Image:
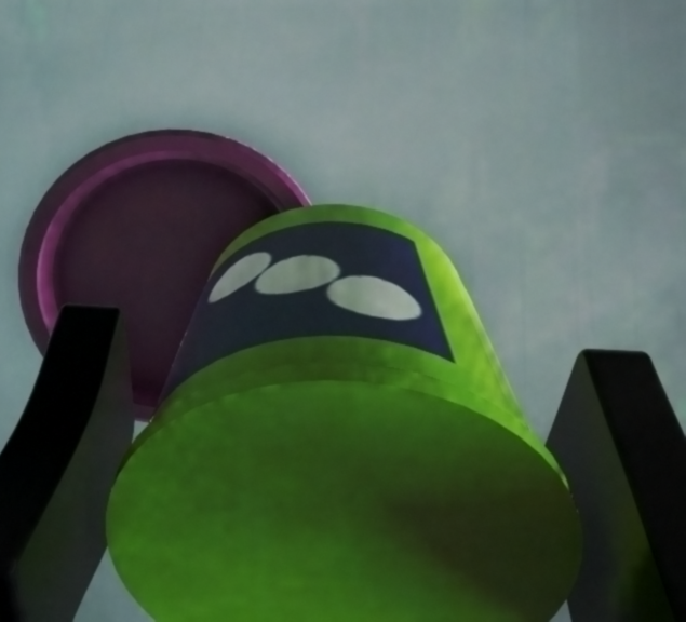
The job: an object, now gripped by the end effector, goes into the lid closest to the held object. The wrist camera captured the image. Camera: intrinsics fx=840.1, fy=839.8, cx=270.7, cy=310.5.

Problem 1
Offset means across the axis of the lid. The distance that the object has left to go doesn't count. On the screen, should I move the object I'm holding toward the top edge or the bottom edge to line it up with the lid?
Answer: top

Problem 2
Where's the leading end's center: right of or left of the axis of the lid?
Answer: Right

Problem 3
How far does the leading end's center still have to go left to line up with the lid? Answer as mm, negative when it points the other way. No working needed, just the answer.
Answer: 25.8

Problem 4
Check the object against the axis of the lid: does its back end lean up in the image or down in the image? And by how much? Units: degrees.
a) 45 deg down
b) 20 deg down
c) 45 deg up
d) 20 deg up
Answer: b

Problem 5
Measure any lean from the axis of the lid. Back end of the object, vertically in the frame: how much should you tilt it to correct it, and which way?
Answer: 20°, up

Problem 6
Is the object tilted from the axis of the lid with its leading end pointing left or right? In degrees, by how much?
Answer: Right, 1 deg
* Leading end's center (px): x=333, y=309
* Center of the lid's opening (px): x=171, y=286
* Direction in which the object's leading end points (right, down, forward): [0.09, -0.54, 0.83]
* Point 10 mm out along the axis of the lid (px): x=158, y=299
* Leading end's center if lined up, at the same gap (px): x=159, y=297
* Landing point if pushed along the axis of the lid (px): x=333, y=296
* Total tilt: 20 deg
